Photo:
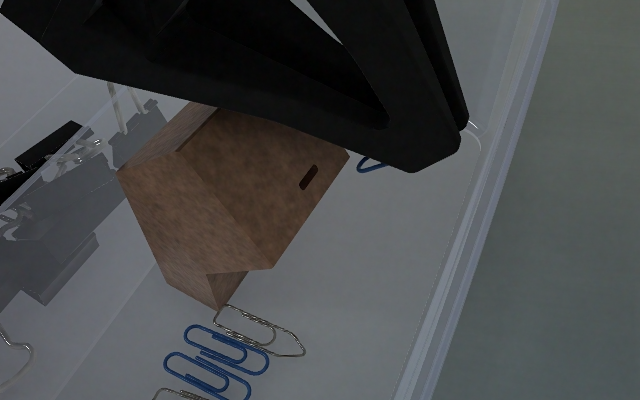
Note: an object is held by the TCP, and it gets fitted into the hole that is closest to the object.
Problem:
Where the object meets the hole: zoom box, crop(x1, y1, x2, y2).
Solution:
crop(270, 130, 380, 240)
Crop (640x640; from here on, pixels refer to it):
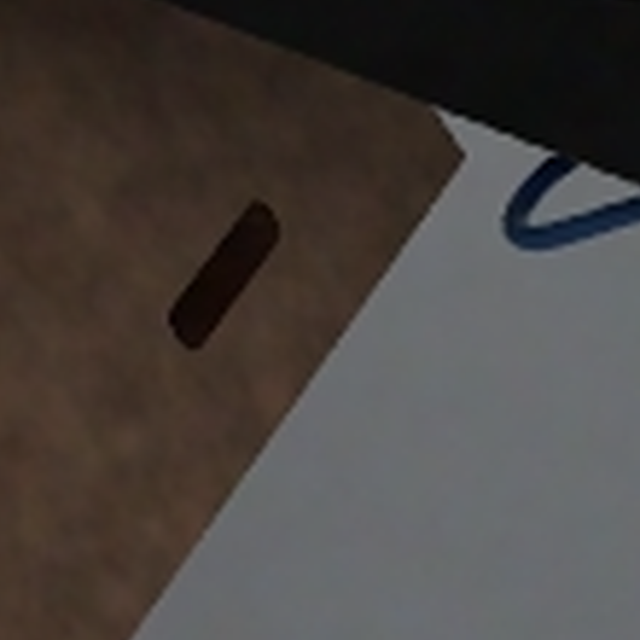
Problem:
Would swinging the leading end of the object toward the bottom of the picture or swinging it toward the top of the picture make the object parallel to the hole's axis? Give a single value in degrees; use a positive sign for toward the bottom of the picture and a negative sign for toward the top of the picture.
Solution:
-4
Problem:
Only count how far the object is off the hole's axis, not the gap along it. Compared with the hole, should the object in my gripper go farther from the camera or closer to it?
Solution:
It should go closer to the camera.
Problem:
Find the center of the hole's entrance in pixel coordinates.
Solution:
[225, 274]
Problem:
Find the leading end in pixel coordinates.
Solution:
[510, 209]
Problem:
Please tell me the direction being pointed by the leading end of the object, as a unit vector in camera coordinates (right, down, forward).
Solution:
[-0.73, 0.21, 0.65]
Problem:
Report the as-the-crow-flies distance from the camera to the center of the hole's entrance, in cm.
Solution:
15.5 cm
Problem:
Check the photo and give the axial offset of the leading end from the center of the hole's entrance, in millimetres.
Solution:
17 mm
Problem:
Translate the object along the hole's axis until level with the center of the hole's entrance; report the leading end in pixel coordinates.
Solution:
[235, 272]
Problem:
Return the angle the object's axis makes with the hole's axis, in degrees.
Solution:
5 degrees
